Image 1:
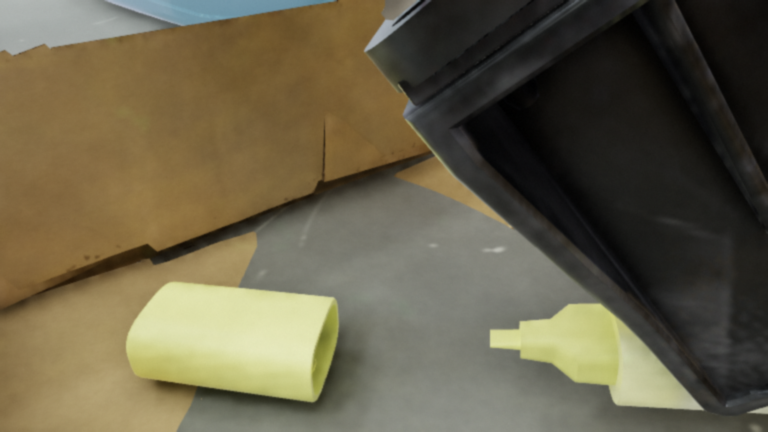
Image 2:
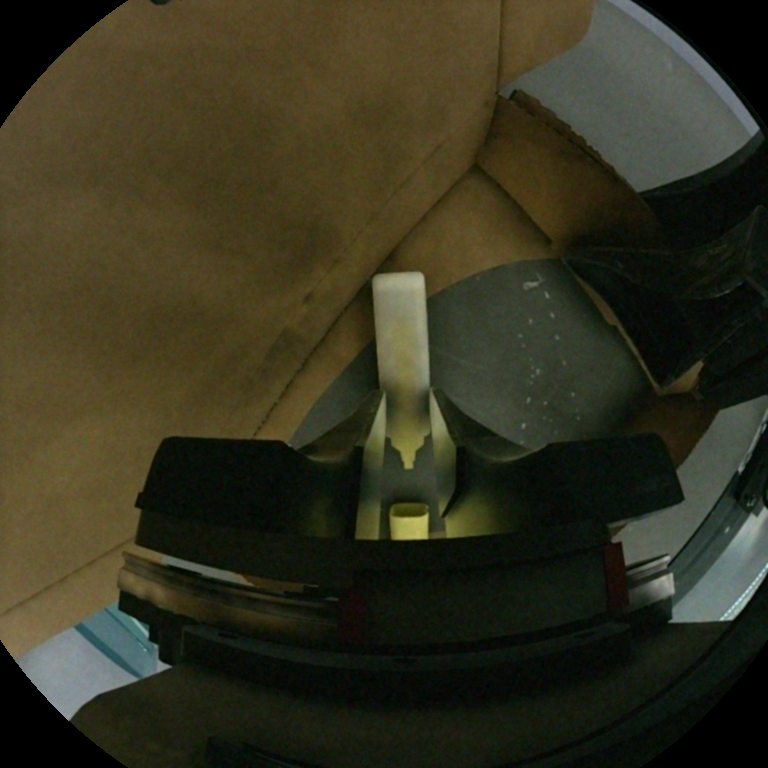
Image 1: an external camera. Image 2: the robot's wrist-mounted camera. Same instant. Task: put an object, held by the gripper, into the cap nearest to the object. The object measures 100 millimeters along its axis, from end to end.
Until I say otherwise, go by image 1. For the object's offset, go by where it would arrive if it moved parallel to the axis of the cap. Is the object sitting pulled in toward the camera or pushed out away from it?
Pulled in toward the camera, 6.8 mm.
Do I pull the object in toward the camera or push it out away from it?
Push it out away from the camera, 6.8 mm.
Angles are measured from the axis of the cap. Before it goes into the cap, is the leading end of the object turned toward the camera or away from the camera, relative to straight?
away
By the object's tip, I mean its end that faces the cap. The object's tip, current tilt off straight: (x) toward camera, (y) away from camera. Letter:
y
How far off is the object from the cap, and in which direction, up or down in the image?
5.9 mm up
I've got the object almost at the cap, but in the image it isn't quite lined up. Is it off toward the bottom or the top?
top
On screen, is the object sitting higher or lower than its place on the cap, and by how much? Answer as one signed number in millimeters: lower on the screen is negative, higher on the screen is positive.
+5.9 mm
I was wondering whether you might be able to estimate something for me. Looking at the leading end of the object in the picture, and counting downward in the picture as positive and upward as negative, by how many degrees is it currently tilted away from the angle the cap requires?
+4°
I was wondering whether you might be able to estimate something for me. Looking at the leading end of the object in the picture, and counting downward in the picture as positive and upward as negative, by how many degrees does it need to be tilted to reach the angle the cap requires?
-4°
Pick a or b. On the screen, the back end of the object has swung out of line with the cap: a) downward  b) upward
b
